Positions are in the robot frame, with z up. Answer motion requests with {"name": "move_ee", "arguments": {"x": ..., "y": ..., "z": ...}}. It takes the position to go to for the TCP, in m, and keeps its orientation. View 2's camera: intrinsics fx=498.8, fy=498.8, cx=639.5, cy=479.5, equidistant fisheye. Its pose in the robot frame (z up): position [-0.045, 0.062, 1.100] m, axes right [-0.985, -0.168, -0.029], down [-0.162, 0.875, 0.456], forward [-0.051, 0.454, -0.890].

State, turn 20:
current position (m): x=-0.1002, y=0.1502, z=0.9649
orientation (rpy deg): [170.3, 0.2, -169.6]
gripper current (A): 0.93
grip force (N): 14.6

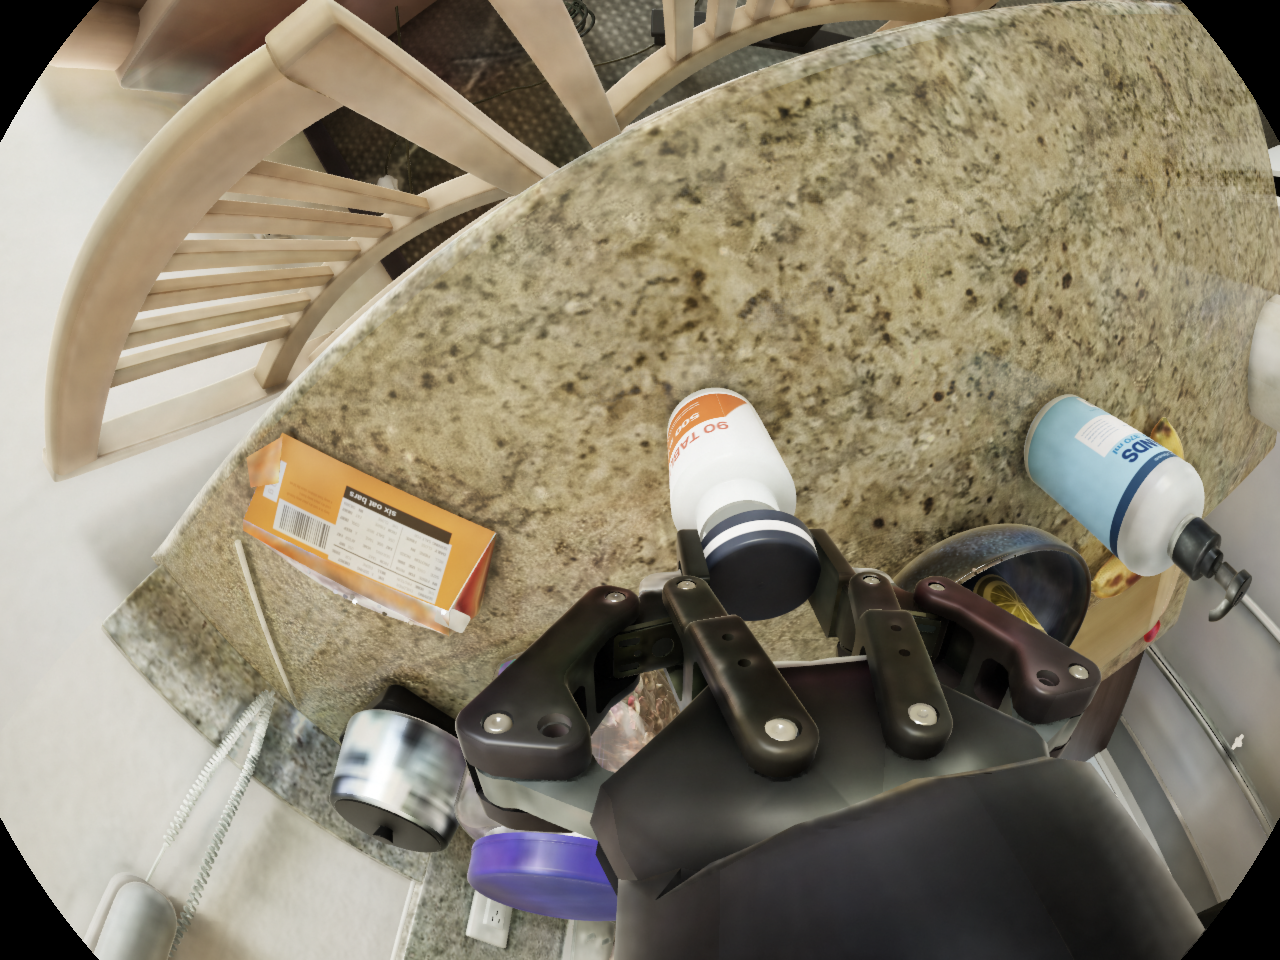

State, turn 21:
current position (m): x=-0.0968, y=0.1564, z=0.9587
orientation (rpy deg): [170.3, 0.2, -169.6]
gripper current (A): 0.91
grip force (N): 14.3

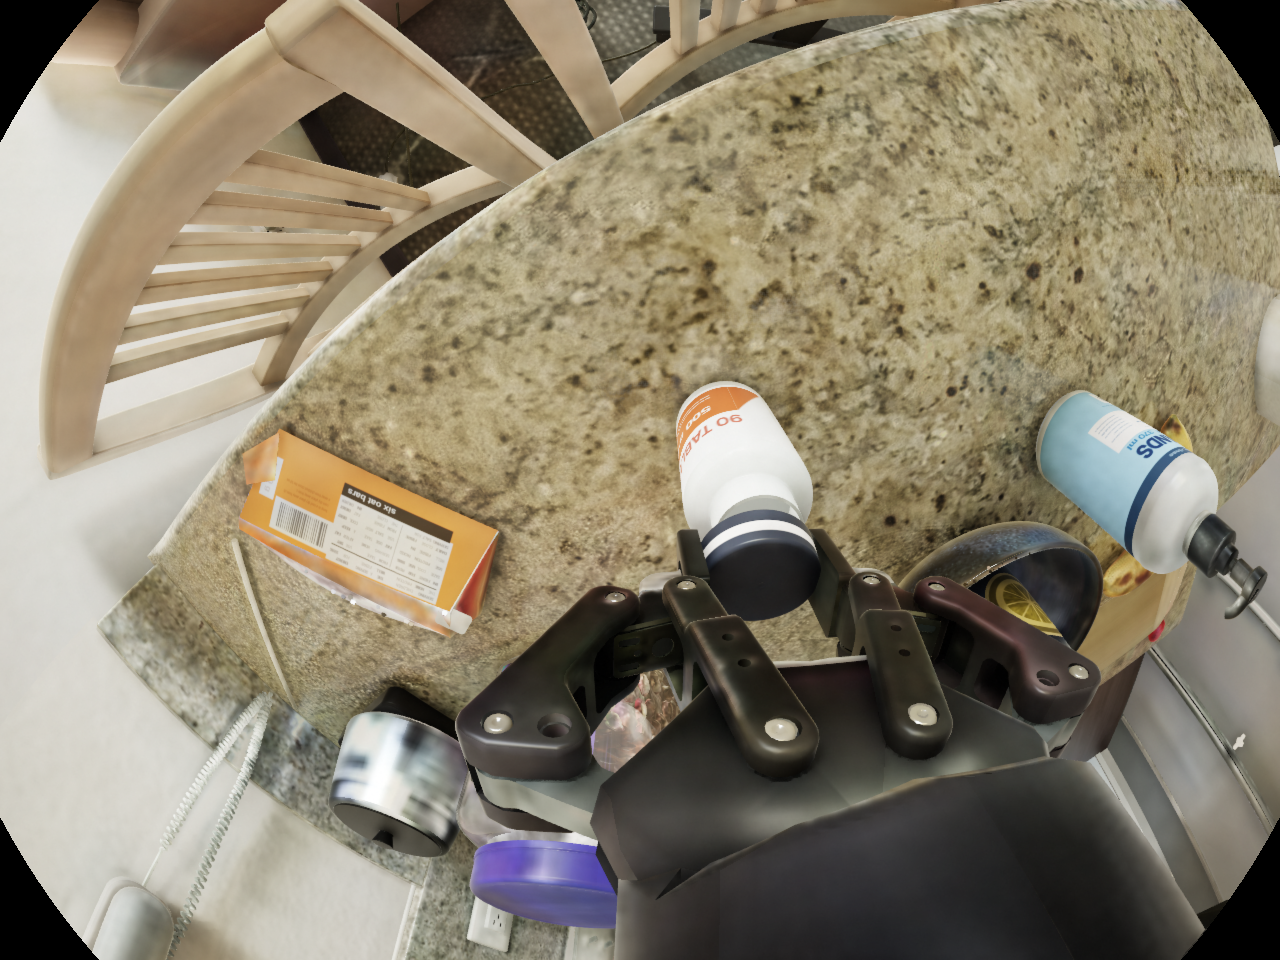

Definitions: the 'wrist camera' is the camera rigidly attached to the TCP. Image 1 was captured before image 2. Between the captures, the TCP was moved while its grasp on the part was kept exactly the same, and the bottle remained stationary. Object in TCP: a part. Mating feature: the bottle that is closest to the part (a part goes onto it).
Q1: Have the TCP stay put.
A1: {"name": "move_ee", "arguments": {"x": -0.0968, "y": 0.1564, "z": 0.9587}}
